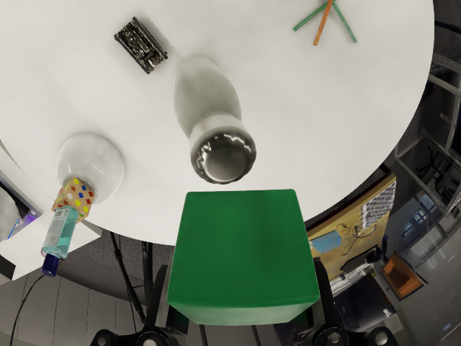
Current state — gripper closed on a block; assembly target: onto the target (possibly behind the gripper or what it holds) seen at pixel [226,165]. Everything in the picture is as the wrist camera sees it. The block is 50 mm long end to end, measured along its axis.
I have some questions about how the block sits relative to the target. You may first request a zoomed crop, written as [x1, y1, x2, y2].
[100, 76, 370, 346]
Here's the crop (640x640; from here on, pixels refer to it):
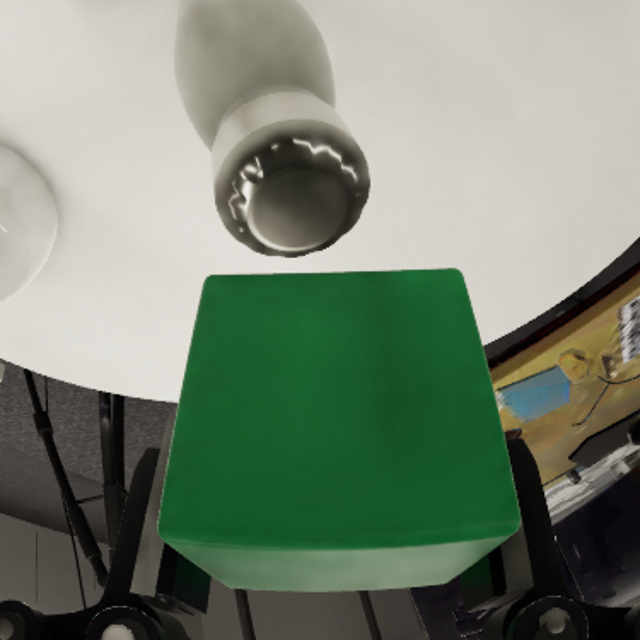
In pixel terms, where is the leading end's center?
(334,346)
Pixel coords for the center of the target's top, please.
(300,211)
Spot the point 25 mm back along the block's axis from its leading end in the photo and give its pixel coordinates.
(336,449)
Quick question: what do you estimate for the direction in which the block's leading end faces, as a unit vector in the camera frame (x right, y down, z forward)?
[0.01, -0.65, 0.76]
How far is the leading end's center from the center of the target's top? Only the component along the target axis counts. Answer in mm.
35 mm
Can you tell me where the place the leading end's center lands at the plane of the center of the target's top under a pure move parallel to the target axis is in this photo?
(302,244)
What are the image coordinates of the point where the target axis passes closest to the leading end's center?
(334,313)
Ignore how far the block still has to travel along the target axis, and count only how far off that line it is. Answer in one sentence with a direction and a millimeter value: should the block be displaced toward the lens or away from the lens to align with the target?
It should be displaced 11 mm toward the lens.
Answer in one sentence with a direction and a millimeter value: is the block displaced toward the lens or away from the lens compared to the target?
It is displaced 11 mm away from the lens.
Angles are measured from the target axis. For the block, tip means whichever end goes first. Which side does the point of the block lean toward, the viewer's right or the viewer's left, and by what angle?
The viewer's right, 13°
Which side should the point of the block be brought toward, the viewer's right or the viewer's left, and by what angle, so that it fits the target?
The viewer's left, 13°
